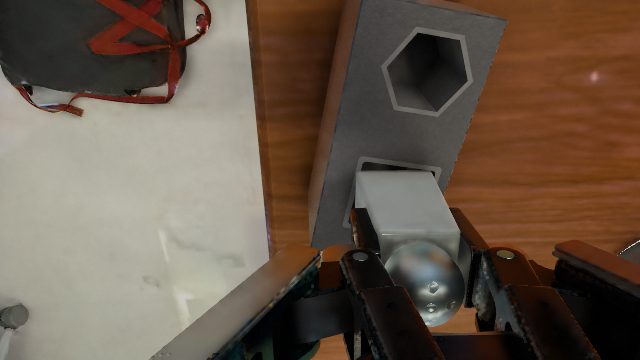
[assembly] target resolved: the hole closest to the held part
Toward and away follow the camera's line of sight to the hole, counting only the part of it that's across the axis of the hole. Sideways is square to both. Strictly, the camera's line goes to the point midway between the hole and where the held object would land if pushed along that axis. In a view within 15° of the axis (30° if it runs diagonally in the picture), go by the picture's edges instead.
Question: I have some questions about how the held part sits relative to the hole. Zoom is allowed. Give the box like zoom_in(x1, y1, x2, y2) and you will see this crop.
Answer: zoom_in(230, 10, 580, 360)
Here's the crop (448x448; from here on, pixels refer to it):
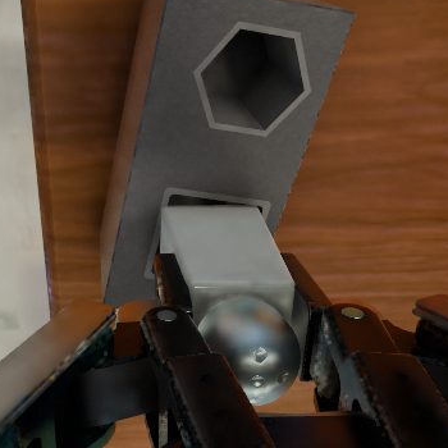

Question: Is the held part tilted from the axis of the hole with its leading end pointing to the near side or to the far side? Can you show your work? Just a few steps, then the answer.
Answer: Leading end at (207, 249)
50 mm back along its center line: (233, 317)
If it were straight, that would be at (240, 341)
The difference has a component of 23.0 px to the near side
At about 2.64 px/mm, that's 23.0 / 2.64 = 8.7 mm
Its tail end leans asin(8.7 / 50) = 10° that way, so its leading end points to the far side
=> Far side

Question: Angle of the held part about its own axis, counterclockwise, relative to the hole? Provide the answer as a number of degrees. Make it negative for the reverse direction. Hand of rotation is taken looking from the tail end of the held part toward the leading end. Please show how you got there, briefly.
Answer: Across its leading end, its midline runs from (160, 249) to (254, 248)
Matched to the hole, that would run from (161, 241) to (252, 256)
So it's rolled about 10° counterclockwise
=> 10

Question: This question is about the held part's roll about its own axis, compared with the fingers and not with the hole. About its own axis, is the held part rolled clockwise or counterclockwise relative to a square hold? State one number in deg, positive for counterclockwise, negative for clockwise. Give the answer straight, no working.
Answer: -1

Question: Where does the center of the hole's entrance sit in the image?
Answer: (205, 241)

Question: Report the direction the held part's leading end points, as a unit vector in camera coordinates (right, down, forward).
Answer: [0.01, -0.33, 0.94]

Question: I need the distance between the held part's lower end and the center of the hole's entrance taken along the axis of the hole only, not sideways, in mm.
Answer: 5.2

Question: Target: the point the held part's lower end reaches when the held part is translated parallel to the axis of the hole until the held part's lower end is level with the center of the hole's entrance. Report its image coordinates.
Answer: (204, 241)
